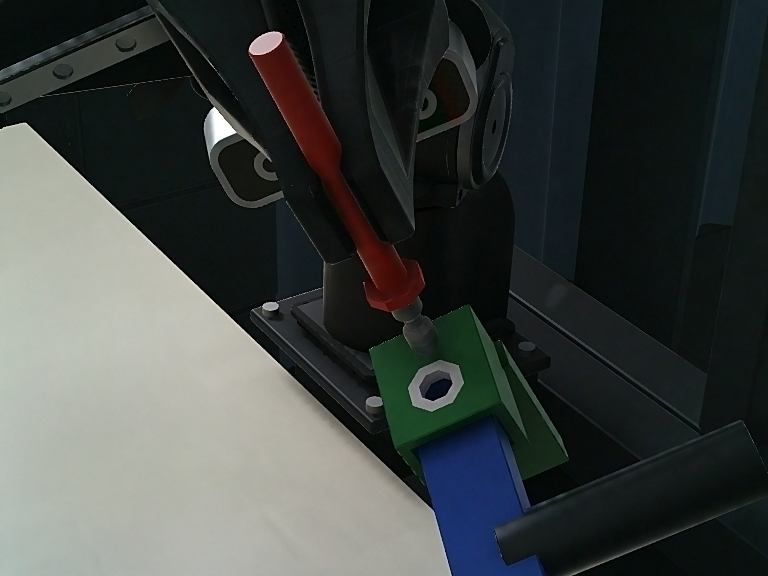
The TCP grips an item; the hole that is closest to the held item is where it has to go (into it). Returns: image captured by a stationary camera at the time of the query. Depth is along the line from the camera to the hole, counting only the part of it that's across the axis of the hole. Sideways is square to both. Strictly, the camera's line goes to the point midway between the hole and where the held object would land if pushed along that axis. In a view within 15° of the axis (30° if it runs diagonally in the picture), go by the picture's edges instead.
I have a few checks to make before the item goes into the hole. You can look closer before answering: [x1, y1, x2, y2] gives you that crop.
[330, 220, 520, 410]
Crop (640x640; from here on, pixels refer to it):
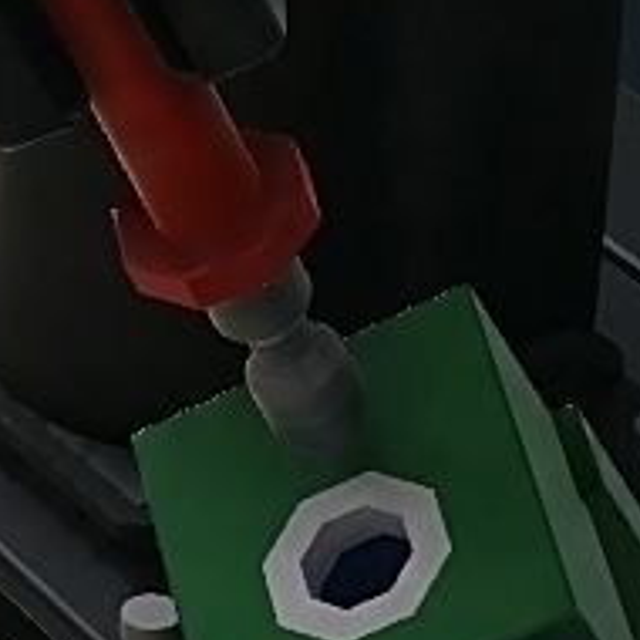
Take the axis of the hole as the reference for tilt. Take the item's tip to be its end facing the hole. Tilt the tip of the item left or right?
Right
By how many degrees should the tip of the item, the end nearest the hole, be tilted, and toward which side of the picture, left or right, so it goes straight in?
5.0° to the right
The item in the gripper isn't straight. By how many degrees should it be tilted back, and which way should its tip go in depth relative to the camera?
3.9°, tip away from the camera
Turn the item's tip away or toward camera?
away
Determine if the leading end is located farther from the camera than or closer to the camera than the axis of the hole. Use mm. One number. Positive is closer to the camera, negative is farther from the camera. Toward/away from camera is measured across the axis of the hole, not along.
-7
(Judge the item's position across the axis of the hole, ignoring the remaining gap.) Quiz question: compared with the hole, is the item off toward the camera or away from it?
Away from it
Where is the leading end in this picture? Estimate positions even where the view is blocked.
[337, 442]
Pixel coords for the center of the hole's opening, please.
[356, 557]
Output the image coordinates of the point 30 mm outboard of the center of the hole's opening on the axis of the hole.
[142, 260]
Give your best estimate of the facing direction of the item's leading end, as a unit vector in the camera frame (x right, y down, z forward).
[0.36, 0.66, 0.66]
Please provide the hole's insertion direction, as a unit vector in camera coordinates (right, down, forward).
[0.41, 0.58, 0.71]
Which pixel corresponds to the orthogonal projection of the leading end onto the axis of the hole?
[348, 546]
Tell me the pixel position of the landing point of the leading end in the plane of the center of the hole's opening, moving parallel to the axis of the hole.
[344, 453]
